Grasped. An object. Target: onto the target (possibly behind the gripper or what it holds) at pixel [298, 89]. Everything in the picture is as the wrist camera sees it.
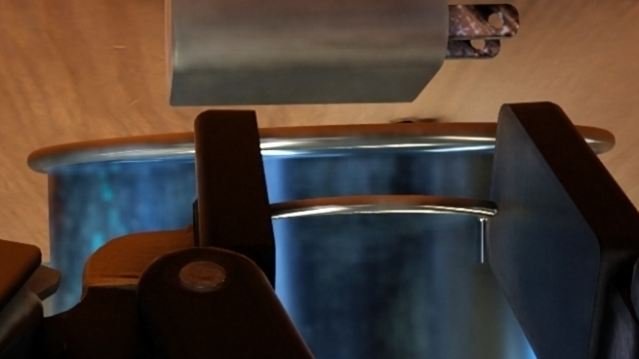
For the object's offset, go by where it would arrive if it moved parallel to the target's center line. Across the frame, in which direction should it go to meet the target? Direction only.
left

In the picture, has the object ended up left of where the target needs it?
No

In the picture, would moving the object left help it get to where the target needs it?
Yes

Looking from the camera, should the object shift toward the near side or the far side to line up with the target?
Far side

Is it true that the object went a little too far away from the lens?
No

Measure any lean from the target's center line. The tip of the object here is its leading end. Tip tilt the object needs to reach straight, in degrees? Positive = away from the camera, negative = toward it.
+9.1°

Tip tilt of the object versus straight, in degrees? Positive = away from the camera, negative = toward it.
-9.1°
